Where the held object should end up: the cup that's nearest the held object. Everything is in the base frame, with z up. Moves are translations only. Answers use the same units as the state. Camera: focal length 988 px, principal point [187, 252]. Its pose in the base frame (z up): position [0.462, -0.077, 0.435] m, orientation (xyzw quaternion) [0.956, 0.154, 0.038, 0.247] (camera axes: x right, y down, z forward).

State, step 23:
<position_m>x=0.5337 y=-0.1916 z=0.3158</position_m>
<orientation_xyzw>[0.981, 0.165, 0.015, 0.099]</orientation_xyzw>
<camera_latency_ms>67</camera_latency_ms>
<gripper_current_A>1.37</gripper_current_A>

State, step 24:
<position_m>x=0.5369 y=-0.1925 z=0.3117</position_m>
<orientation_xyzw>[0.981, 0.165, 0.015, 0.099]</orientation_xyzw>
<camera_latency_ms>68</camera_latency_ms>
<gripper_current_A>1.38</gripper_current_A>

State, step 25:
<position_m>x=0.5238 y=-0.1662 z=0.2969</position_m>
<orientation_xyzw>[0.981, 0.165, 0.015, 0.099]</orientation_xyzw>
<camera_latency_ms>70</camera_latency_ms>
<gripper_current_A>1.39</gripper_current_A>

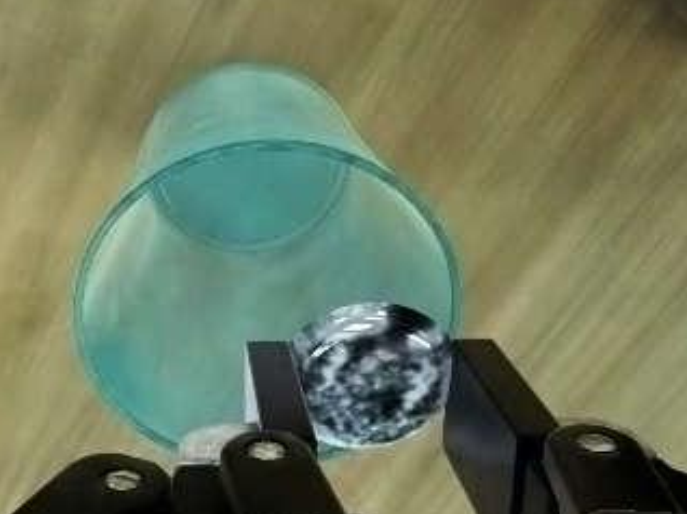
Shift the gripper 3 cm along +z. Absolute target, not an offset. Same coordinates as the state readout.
x=0.5238 y=-0.1662 z=0.3269

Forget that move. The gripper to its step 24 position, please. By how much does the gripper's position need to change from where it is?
x=0.0131 y=-0.0263 z=0.0148
